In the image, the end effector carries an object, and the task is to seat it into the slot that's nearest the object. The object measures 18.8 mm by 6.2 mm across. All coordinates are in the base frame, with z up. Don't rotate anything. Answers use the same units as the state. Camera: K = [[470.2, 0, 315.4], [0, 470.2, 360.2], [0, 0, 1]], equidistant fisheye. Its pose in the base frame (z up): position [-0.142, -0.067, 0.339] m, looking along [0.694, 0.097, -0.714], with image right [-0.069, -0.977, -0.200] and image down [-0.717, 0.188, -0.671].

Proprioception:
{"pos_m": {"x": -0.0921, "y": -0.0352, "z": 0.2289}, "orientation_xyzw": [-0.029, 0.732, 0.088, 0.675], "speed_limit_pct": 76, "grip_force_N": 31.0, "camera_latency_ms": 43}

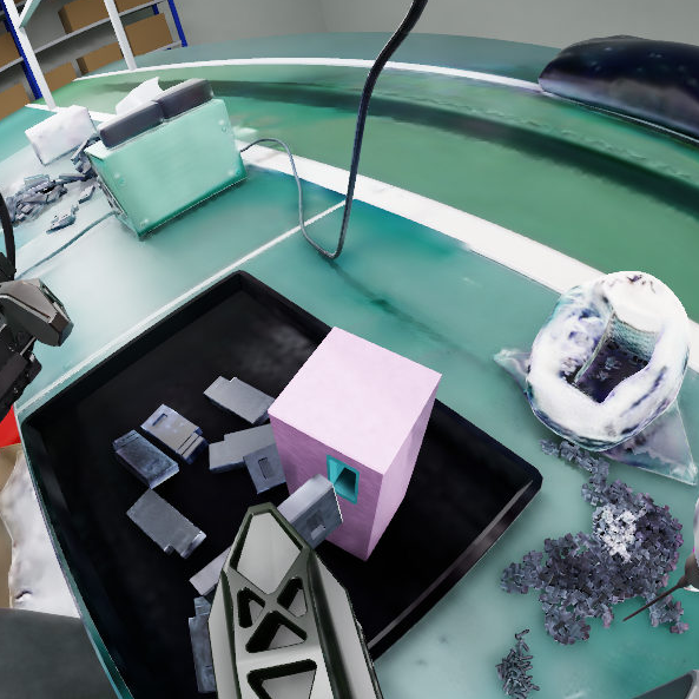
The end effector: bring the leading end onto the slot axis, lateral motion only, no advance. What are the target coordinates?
{"x": -0.0911, "y": -0.0338, "z": 0.2246}
